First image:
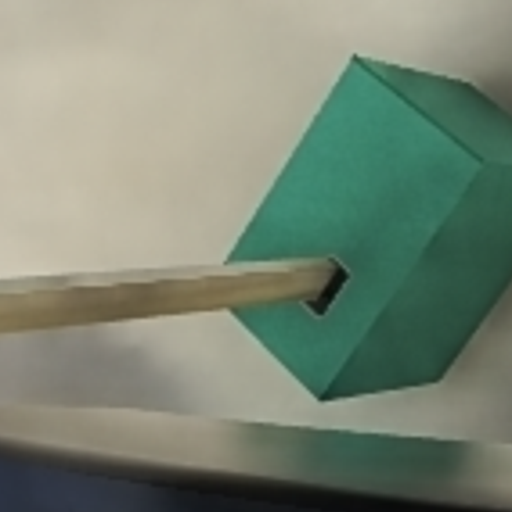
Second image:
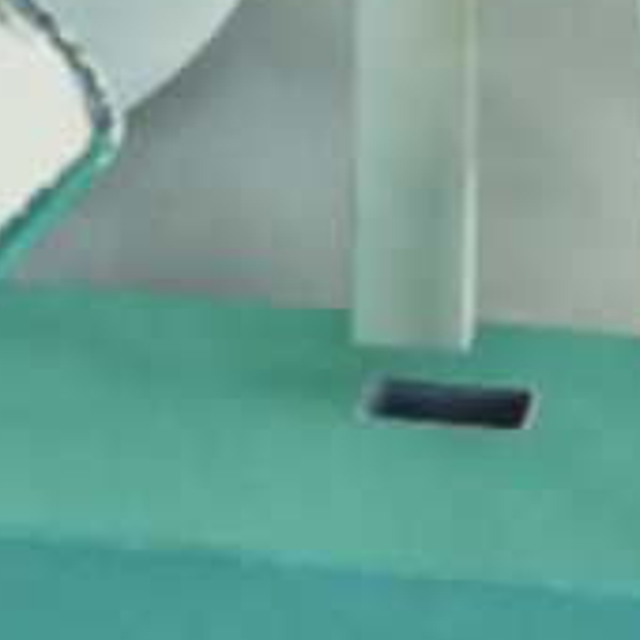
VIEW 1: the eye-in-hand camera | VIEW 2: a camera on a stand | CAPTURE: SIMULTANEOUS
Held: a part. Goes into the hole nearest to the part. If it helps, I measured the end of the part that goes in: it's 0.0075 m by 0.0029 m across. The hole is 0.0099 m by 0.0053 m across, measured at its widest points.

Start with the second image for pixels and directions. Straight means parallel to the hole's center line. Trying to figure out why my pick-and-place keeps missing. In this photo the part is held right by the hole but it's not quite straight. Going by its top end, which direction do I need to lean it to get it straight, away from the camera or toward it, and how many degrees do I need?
Toward the camera, 4°
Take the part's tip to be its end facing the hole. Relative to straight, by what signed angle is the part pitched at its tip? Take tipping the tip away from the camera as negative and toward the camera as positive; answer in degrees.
+4°
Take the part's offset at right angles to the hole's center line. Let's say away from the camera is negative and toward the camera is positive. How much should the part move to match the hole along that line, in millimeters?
+0.8 mm
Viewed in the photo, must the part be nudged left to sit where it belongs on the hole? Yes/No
No
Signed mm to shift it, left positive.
-2.4 mm
